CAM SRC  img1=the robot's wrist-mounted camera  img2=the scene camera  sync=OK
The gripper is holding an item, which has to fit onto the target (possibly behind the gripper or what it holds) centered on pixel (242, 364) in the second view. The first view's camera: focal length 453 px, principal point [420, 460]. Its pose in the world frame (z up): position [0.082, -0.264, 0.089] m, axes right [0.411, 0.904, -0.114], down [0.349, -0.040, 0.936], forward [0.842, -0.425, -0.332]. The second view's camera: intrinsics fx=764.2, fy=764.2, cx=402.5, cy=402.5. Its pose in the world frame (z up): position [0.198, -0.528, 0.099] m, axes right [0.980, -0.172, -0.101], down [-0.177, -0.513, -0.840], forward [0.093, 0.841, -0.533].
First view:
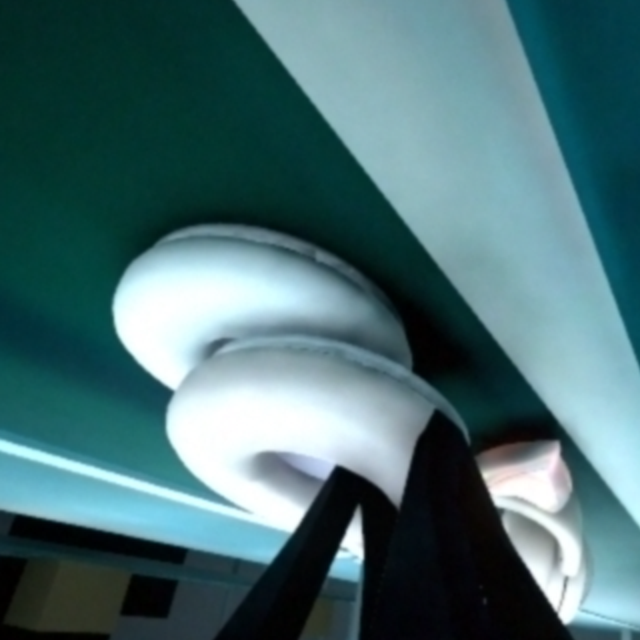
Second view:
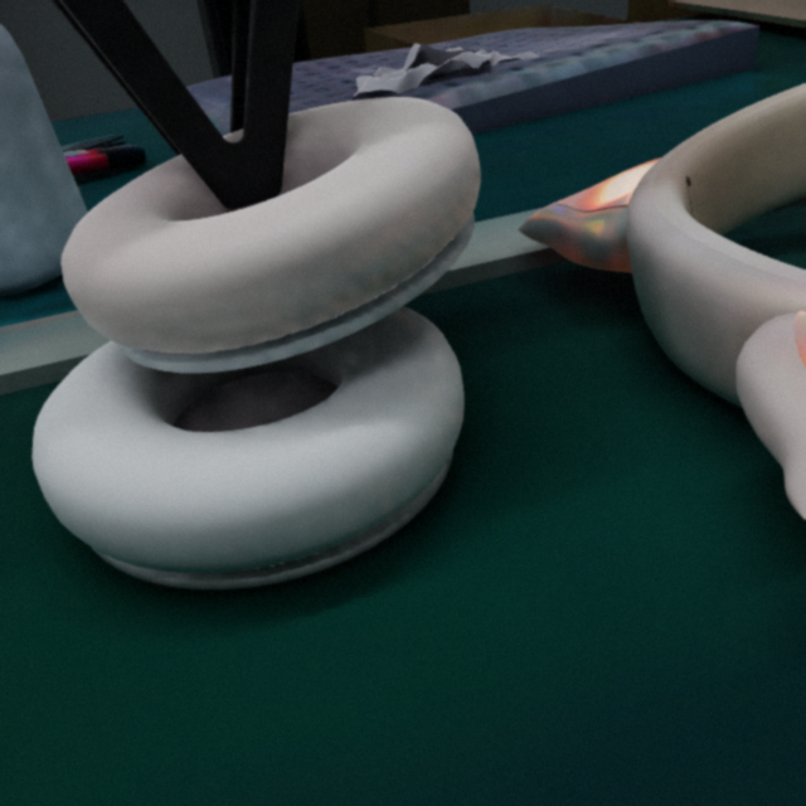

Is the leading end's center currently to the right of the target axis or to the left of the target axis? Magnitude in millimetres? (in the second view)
Right, 16 mm
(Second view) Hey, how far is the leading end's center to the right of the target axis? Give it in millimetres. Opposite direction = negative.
16
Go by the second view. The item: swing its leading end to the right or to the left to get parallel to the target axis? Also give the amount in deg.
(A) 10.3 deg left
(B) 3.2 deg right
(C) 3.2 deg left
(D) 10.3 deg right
A
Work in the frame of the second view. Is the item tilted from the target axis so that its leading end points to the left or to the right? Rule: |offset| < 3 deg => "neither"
Right
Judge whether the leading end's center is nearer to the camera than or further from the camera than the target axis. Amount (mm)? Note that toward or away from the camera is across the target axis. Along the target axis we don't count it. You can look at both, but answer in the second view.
Further, 22 mm
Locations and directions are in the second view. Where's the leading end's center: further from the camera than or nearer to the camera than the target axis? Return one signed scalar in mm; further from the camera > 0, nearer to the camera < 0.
22
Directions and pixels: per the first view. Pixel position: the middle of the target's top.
[264, 385]
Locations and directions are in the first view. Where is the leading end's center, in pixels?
[339, 428]
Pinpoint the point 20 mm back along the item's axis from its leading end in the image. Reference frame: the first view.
[322, 480]
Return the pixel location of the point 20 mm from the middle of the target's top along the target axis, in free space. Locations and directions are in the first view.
[250, 439]
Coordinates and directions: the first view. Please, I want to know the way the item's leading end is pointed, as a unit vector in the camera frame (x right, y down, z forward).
[0.20, -0.86, 0.47]
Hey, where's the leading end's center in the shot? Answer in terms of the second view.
[294, 267]
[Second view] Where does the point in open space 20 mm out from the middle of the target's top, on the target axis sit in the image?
[221, 279]
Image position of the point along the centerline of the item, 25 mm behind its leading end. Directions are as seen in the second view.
[255, 167]
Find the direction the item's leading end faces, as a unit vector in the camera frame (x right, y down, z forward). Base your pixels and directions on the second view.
[0.27, 0.79, 0.55]
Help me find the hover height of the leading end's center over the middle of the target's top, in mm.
11 mm
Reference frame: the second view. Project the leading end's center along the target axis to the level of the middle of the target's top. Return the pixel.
[302, 309]
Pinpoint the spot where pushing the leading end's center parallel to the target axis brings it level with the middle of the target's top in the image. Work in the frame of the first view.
[345, 399]
